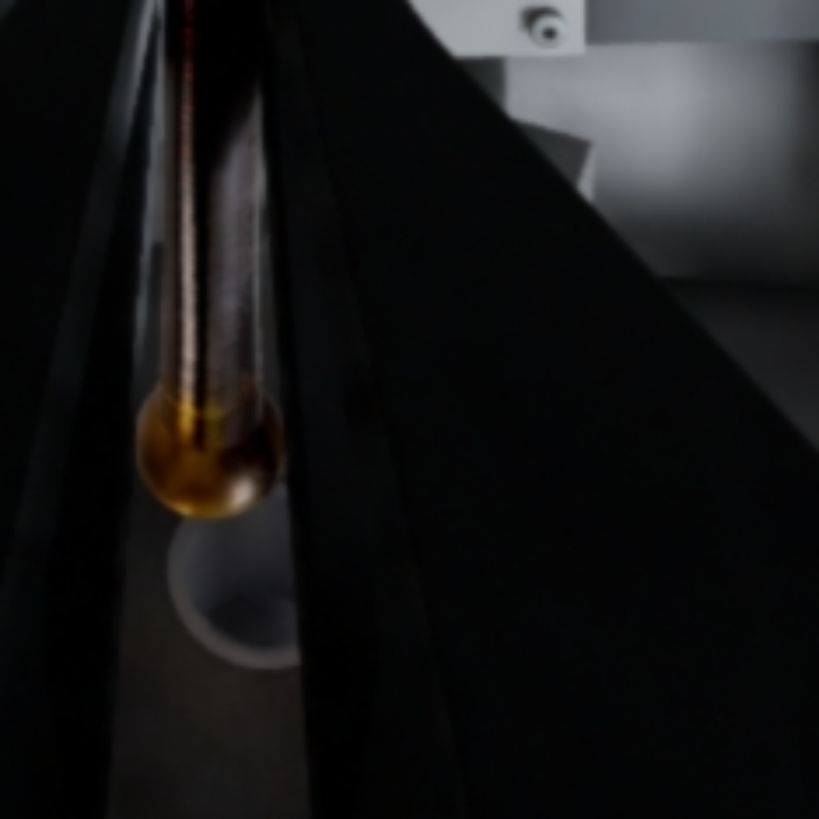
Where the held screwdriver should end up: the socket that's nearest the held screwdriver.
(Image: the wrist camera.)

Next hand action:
Move the held screwdriver 4.9 mm to the right and 4.4 mm further from the camera. Then slide it straight in.
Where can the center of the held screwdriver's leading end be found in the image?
(210, 462)
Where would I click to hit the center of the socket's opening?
(261, 567)
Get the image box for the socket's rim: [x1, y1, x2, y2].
[184, 495, 340, 649]
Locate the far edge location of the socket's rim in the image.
(260, 494)
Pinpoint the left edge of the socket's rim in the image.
(183, 564)
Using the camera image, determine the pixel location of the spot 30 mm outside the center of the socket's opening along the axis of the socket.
(263, 277)
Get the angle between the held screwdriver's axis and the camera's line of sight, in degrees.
45.5
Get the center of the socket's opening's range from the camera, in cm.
15.7 cm
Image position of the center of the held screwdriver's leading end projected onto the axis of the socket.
(262, 422)
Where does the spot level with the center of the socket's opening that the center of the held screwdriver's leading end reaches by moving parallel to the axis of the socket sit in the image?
(210, 612)
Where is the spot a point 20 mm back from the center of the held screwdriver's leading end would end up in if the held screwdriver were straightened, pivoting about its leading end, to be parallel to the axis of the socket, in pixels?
(210, 258)
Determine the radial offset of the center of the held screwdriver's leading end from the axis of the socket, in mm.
6.6
